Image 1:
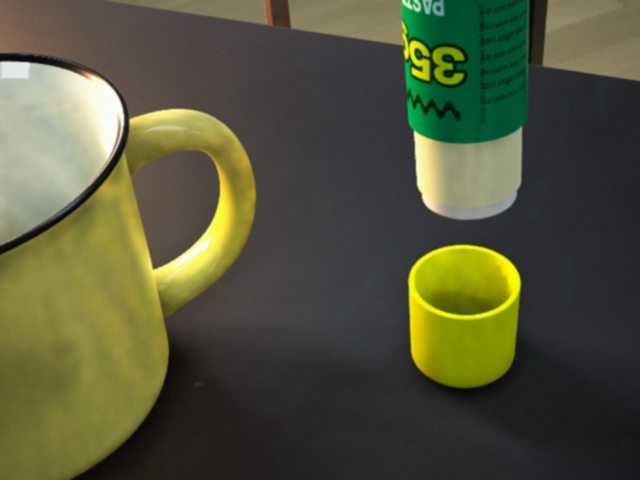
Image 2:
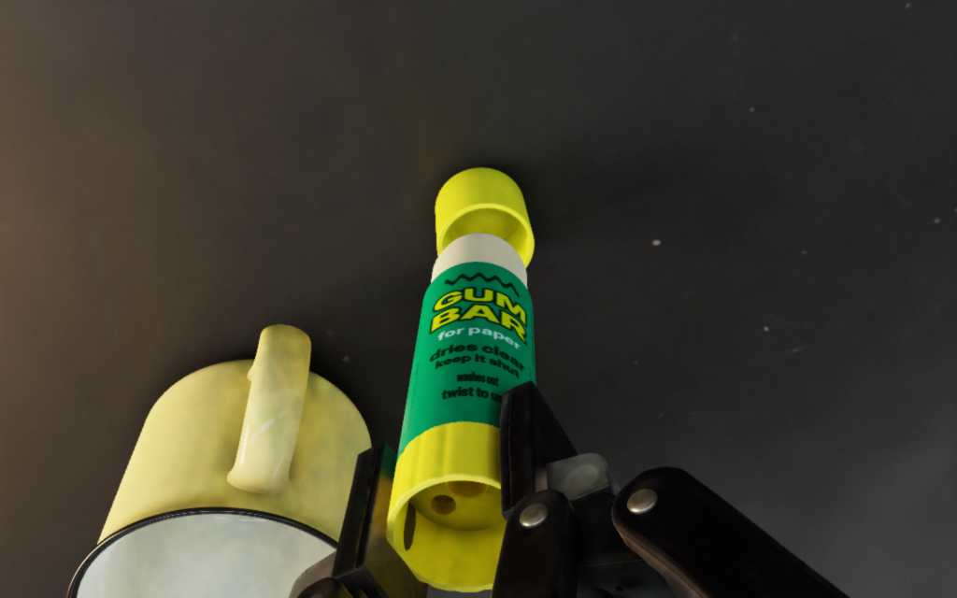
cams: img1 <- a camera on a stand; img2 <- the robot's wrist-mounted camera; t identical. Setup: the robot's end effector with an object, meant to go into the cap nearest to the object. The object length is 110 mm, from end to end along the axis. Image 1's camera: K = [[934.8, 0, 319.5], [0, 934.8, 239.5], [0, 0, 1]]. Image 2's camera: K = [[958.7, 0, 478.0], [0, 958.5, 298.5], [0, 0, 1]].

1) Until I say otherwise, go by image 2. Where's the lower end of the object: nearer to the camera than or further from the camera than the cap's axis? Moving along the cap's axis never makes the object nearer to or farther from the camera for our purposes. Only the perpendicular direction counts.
nearer
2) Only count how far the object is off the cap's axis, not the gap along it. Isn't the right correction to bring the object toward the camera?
No
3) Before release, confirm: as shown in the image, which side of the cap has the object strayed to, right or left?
Left
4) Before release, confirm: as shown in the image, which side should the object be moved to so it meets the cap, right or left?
Right
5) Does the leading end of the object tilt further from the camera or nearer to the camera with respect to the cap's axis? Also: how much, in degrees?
4° further
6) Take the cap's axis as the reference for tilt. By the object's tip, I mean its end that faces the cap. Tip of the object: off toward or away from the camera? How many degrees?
Away, 4°
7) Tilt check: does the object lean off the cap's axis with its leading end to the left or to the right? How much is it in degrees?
5° right
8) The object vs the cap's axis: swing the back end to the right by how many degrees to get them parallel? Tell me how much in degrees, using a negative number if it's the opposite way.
5
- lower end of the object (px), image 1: (469, 196)
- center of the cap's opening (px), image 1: (464, 280)
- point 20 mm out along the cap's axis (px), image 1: (465, 224)
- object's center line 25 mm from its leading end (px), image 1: (467, 111)
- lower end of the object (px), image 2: (480, 270)
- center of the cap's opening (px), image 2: (485, 247)
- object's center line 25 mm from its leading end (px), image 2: (477, 313)
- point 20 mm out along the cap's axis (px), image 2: (490, 280)
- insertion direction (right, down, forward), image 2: [-0.07, -0.53, 0.85]
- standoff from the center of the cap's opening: 24.2 mm
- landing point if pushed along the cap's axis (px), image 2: (474, 231)
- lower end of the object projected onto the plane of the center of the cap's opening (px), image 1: (467, 264)
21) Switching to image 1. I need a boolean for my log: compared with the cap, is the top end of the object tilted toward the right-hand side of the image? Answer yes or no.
no
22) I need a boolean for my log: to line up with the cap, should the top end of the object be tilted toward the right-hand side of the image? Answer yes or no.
yes
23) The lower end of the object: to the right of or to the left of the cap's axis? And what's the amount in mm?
0.8 mm right
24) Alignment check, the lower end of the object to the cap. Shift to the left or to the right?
left
